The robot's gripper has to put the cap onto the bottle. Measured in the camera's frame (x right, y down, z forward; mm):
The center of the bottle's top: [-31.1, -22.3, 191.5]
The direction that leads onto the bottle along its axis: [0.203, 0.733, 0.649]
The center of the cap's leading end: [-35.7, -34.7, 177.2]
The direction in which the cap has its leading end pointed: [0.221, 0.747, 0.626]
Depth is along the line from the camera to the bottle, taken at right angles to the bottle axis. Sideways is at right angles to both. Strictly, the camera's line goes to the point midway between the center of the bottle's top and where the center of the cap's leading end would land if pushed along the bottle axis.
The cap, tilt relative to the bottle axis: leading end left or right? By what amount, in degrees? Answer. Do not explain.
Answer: right, 1°
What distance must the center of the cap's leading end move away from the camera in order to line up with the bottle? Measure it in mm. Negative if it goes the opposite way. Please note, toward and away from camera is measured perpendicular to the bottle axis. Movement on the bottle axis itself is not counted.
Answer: +2
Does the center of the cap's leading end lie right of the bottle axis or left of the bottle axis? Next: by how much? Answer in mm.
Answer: left, 1 mm
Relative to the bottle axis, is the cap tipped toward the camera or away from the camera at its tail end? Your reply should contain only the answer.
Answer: away
